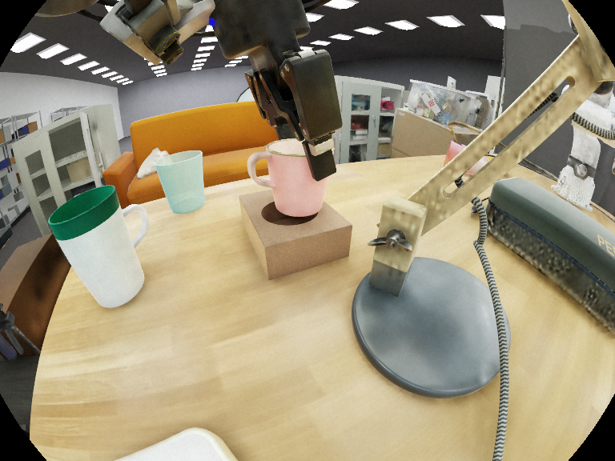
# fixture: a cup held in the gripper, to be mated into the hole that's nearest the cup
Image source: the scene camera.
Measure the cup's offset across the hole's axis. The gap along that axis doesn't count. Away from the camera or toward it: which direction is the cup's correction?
Toward the camera.
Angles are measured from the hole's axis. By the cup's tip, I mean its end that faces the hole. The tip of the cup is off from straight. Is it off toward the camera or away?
away
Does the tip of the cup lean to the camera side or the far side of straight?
It leans to the far side, by 2°.
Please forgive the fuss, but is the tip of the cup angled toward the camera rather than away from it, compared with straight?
No
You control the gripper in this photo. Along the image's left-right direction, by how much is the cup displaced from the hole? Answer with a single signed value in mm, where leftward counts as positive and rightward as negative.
-10 mm
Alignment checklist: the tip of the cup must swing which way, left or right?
right
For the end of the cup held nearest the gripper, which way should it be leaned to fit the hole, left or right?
left
